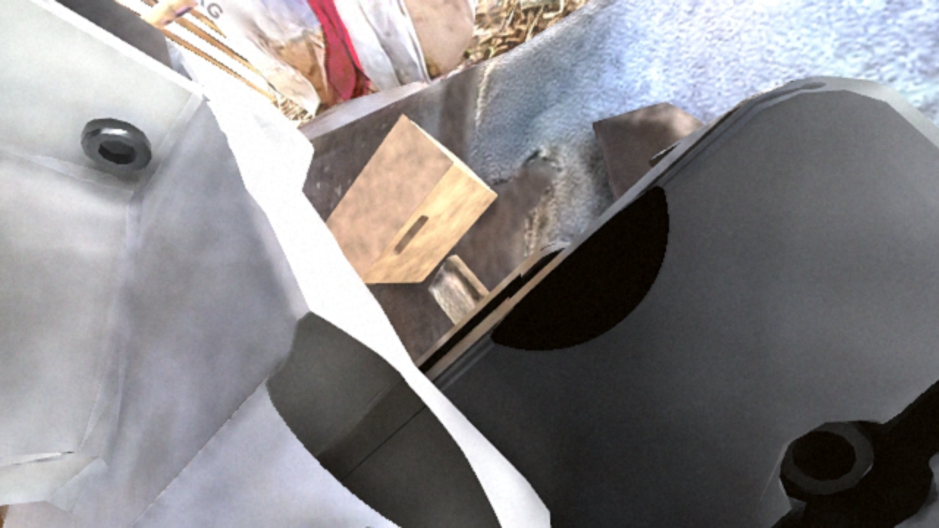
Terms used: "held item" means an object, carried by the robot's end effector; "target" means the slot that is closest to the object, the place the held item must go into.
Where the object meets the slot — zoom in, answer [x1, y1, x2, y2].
[350, 190, 500, 340]
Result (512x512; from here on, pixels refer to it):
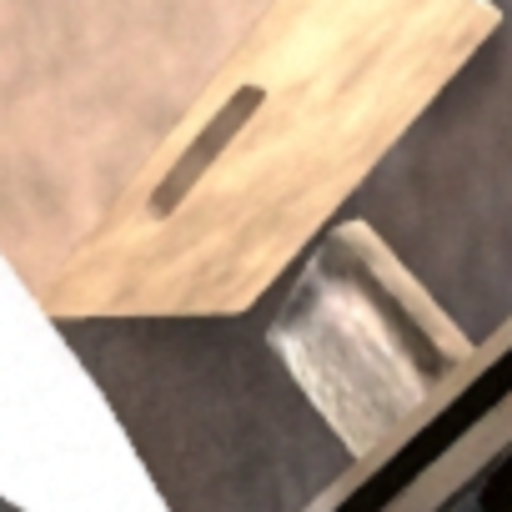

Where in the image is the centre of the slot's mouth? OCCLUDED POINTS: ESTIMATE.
(199, 155)

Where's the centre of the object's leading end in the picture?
(310, 282)

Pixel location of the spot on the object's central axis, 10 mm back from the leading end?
(360, 343)

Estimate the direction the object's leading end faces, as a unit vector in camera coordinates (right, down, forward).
[-0.62, -0.71, 0.32]

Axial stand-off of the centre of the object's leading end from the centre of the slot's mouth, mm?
21.5 mm

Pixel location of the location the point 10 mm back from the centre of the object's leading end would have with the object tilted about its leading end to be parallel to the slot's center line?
(362, 342)

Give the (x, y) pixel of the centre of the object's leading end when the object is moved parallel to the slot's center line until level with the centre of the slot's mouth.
(206, 163)

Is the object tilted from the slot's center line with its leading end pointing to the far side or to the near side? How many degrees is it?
1° to the far side

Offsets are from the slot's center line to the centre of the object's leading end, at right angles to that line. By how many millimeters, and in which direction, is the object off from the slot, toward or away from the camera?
2.6 mm away from the camera

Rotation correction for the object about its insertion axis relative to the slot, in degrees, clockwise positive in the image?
+23

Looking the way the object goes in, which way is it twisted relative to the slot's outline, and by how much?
Counterclockwise, 23°

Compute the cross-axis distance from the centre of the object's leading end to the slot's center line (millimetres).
2.6
